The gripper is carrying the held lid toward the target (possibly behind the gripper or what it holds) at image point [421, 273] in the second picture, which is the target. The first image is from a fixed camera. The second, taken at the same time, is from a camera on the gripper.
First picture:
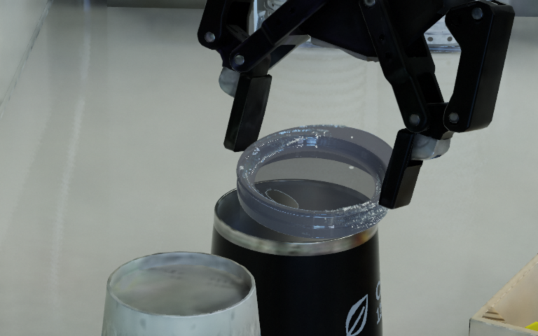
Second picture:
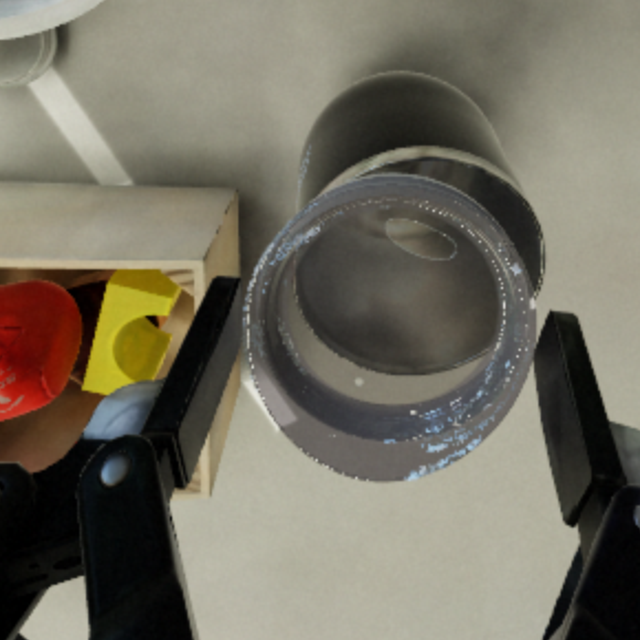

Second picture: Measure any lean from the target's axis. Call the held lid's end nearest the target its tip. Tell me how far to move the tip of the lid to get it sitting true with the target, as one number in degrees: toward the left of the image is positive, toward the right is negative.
4°
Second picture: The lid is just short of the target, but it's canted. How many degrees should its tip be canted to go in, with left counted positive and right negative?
+4°
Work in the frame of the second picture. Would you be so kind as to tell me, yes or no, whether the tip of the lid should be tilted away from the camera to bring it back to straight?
No
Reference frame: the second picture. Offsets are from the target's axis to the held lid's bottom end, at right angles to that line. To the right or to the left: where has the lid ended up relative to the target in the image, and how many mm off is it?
To the left, 10 mm
